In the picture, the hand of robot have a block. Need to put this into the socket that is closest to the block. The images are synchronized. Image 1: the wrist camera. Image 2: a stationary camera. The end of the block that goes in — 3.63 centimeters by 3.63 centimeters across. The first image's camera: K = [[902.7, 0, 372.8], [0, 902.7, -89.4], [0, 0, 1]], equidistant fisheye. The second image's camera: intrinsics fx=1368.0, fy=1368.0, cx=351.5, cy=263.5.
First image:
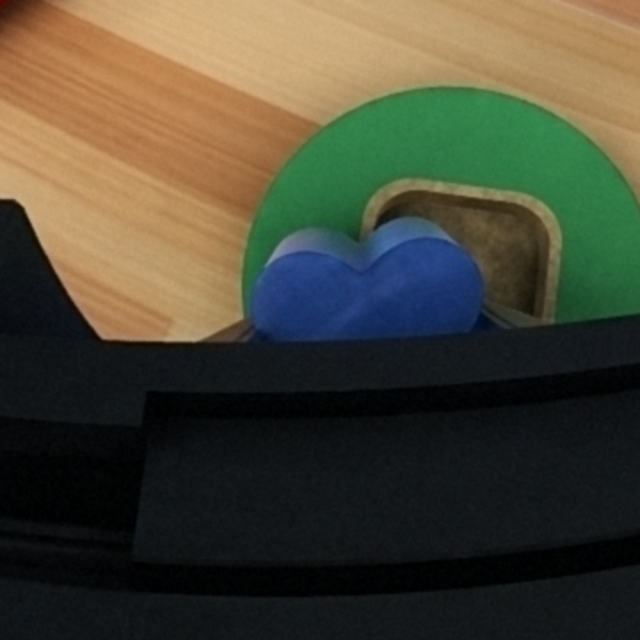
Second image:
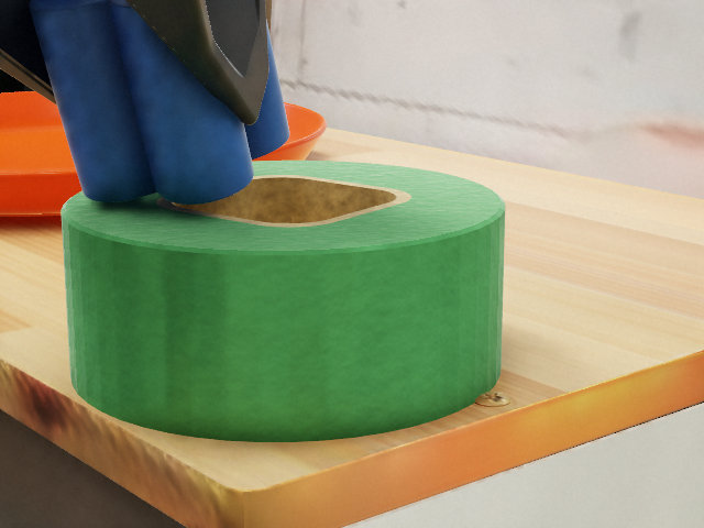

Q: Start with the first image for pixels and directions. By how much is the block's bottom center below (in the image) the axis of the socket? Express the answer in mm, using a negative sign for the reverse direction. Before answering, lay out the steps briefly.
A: Bottom at [368, 311], socket at [456, 281]
Gap along the axis ≈ 7.0 mm
Pushed straight in, it lands at [366, 315]
Its miss has a component of 33.0 px down in the image
Scale that way ≈ 4.73 px/mm
Offset = 33.0 / 4.73 = 7.0 mm
=> 7.0

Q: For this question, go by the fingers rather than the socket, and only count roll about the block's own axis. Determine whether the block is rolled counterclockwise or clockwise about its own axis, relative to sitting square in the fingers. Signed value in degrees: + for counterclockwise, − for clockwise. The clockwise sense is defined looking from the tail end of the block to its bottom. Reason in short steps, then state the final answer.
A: Across its bottom, its midline runs from [275, 320] to [460, 300]
Square in the fingers, that would run from [274, 314] to [460, 305]
So it's rolled about 3° counterclockwise
=> 3

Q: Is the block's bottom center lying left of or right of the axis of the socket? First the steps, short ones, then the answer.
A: Bottom at [368, 311], socket at [456, 281]
Gap along the axis ≈ 7.0 mm
Pushed straight in, it lands at [366, 315]
Its miss has a component of 90.8 px left
Scale that way ≈ 4.9 px/mm
Offset = 90.8 / 4.9 = 18.5 mm
=> Left

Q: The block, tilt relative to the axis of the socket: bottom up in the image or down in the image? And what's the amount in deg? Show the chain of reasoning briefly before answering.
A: Bottom at [368, 311]
20 mm back along its center line: [370, 332]
If it were straight, that would be at [372, 298]
The difference has a component of 33.1 px down in the image
At about 5.56 px/mm, that's 33.1 / 5.56 = 6.0 mm
Its tail end leans asin(6.0 / 20) = 17° that way, so its bottom points up in the image
=> Up, 17°

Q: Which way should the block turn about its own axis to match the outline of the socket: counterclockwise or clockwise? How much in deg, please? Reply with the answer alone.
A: Clockwise, 16°

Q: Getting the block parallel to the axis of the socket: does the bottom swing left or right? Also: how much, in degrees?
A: Left, 1°
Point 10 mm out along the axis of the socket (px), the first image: [463, 274]
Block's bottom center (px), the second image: [187, 161]
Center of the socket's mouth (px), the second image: [284, 198]
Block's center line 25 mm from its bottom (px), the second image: [159, 45]
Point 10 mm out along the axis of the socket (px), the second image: [284, 149]
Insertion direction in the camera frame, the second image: [0.00, 0.97, 0.25]
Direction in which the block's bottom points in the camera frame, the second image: [0.16, 0.86, 0.48]
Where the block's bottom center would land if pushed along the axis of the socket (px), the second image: [189, 196]

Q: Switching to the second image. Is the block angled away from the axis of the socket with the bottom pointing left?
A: No

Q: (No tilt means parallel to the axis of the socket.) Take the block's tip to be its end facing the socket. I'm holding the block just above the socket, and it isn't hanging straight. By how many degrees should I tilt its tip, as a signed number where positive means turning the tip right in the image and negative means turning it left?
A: -10°

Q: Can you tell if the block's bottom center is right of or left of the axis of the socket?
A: Left

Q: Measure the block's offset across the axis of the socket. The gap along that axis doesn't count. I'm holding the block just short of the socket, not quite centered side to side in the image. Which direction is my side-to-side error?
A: Leftward.
